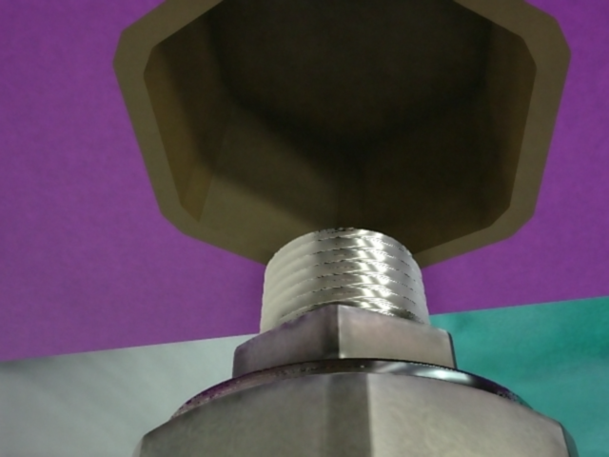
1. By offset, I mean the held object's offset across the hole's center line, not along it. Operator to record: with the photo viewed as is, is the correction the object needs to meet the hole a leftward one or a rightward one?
Leftward
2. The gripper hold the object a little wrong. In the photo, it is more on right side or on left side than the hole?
Right side
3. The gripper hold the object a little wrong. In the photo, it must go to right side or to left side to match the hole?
Left side
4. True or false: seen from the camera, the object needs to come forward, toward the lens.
True
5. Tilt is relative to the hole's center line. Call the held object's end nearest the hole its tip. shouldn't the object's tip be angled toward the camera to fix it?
no
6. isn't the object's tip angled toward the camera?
yes
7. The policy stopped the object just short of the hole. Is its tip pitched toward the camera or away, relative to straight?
Its tip is pitched toward the camera.
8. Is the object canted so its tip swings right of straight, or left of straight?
Left
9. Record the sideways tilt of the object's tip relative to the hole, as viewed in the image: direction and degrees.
Left, 5°
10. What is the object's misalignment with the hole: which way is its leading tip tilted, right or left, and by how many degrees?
Left, 5 degrees
